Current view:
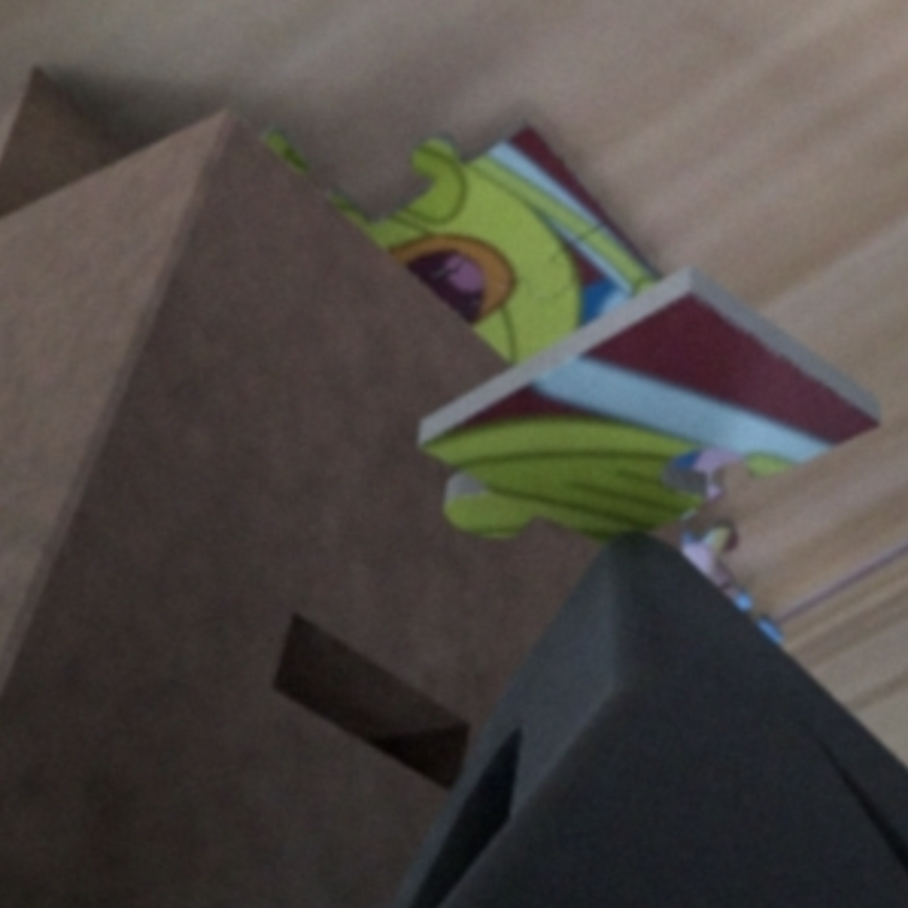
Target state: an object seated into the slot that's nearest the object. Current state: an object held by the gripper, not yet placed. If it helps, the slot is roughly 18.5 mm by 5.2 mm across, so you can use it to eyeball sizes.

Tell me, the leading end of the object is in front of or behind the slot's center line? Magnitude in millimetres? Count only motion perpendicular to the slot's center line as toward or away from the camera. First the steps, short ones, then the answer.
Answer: Leading end at [463, 516], slot at [378, 707]
Gap along the axis ≈ 14.5 mm
Pushed straight in, it lands at [290, 561]
Its miss has a component of 64.1 px toward the viewer
Scale that way ≈ 10.79 px/mm
Offset = 64.1 / 10.79 = 5.9 mm
=> in front, 5.9 mm
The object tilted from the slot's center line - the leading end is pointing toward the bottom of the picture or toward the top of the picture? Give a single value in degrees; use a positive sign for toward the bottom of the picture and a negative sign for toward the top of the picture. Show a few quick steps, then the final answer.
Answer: Leading end at [463, 516]
20 mm back along its center line: [714, 387]
If it were straight, that would be at [754, 440]
The difference has a component of 57.7 px toward the top of the picture
At about 19.03 px/mm, that's 57.7 / 19.03 = 3.0 mm
Its rear end leans asin(3.0 / 20) = 9° that way, so its leading end points toward the bottom of the picture
=> +9
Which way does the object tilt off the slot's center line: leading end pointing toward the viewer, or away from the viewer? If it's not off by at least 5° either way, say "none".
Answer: away
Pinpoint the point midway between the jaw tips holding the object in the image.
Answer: [599, 614]
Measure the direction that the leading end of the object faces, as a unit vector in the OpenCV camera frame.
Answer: [-0.72, 0.44, 0.54]
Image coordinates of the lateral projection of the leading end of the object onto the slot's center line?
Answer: [553, 675]
